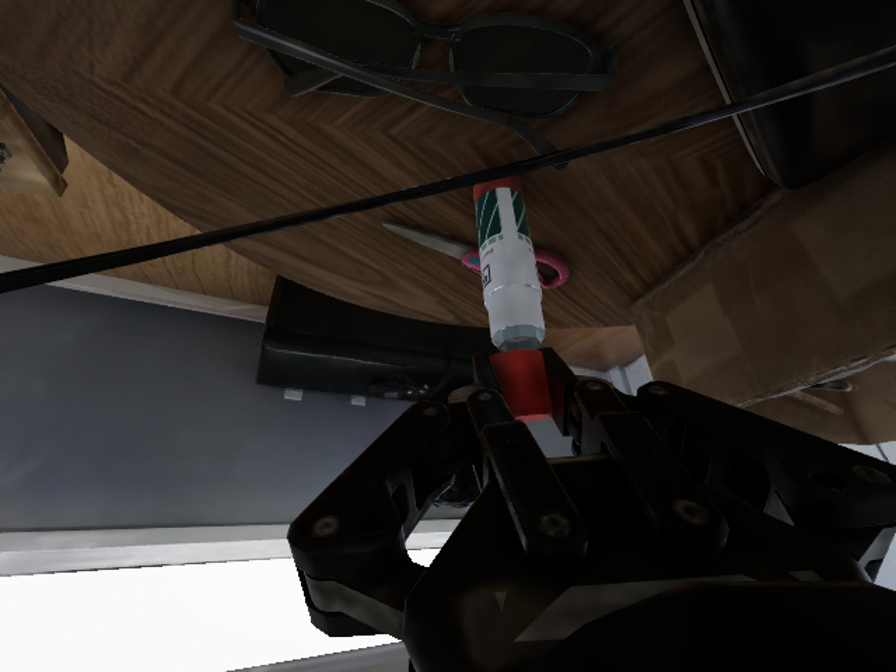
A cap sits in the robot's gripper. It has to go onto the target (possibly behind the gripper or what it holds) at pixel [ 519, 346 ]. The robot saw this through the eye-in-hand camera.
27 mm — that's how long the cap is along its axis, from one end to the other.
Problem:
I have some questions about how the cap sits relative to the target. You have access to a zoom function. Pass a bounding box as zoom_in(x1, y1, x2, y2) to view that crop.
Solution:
zoom_in(440, 290, 580, 430)
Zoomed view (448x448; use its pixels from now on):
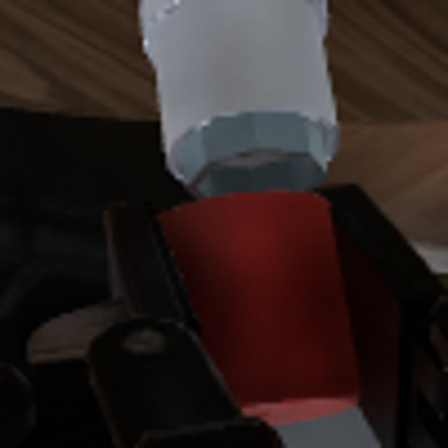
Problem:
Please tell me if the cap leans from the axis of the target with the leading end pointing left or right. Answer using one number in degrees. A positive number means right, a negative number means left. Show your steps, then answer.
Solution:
Leading end at [235, 221]
20 mm back along its center line: [258, 365]
If it were straight, that would be at [253, 359]
The difference has a component of 3.5 px right
At about 7.74 px/mm, that's 3.5 / 7.74 = 0.5 mm
Its rear end leans asin(0.5 / 20) = 1° that way, so its leading end points left
=> -1
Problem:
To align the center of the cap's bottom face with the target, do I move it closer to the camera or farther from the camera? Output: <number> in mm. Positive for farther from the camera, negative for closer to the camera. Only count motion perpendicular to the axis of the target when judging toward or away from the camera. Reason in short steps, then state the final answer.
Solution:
Leading end at [235, 221], target at [256, 182]
Gap along the axis ≈ 2.5 mm
Pushed straight on, it lands at [232, 204]
Its miss has a component of 19.3 px farther from the camera
Scale that way ≈ 3.28 px/mm
Offset = 19.3 / 3.28 = 5.9 mm
=> -5.9
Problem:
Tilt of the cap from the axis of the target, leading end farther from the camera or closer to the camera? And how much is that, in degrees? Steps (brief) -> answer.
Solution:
Leading end at [235, 221]
20 mm back along its center line: [258, 365]
If it were straight, that would be at [253, 359]
The difference has a component of 8.1 px farther from the camera
At about 2.51 px/mm, that's 8.1 / 2.51 = 3.2 mm
Its rear end leans asin(3.2 / 20) = 9° that way, so its leading end points closer to the camera
=> Closer, 9°
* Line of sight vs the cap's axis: 74°
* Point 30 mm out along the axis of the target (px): [287, 399]
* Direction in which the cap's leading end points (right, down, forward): [-0.09, -0.93, 0.35]
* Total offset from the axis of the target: 6.9 mm
